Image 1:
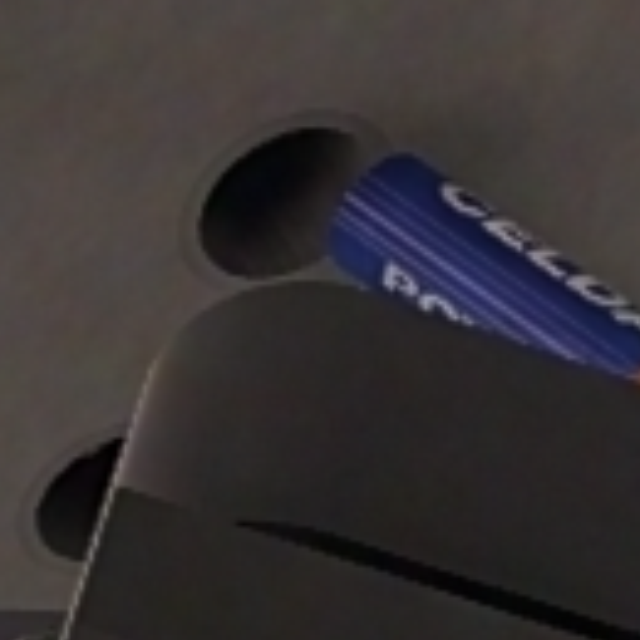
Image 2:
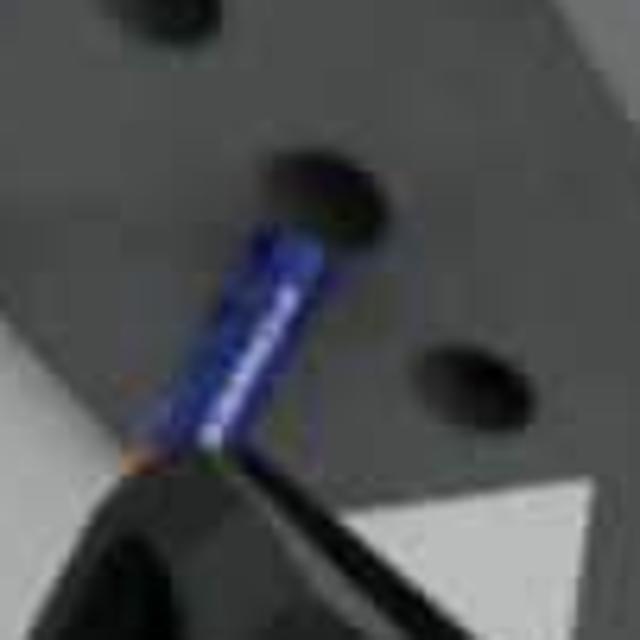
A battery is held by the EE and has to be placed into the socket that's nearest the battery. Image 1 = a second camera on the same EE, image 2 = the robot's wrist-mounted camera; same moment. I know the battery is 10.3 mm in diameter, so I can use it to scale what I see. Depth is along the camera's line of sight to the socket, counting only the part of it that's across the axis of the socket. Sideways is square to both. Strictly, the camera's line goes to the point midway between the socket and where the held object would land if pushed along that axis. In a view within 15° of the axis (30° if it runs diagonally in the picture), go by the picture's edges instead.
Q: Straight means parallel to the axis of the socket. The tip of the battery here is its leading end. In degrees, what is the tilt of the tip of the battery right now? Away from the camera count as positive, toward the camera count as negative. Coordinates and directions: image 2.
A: -19°
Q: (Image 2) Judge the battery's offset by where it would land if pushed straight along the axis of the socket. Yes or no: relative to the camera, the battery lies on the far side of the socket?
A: Yes
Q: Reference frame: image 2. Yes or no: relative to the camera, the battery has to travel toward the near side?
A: Yes
